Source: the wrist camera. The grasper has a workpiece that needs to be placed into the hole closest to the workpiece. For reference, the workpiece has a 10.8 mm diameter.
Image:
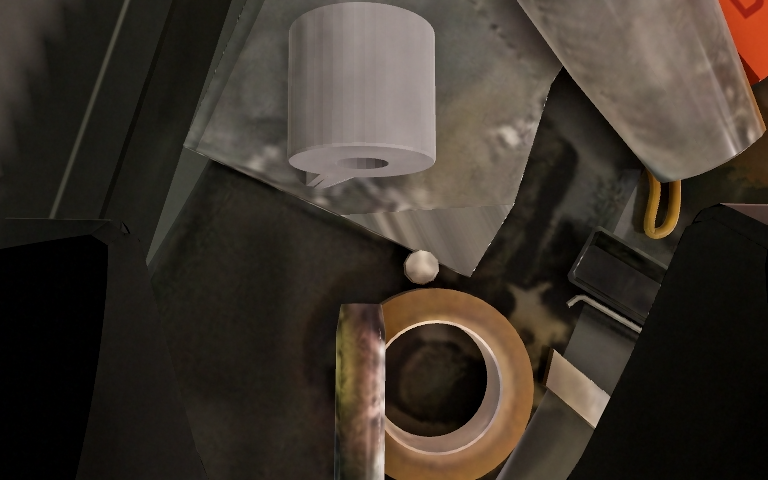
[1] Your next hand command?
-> Swing the workpiece's rear end 5° away from the camera, pivoting on its leading end. Shift the workpiece 3 mm towards the camera. Then push it straight in.
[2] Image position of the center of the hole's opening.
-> (361, 163)
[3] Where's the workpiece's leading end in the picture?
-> (361, 304)
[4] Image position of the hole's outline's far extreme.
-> (361, 169)
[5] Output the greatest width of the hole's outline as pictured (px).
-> 53 px
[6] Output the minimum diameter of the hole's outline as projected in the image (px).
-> 11 px
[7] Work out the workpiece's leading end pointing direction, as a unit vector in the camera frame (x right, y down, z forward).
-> [0.01, -0.99, 0.17]
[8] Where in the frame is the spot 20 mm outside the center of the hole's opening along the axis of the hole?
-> (361, 253)
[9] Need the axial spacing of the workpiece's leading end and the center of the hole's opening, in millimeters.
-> 31 mm
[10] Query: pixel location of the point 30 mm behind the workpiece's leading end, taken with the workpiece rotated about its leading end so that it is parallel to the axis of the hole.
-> (361, 443)
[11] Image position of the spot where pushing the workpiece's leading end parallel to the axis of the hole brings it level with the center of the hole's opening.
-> (361, 166)
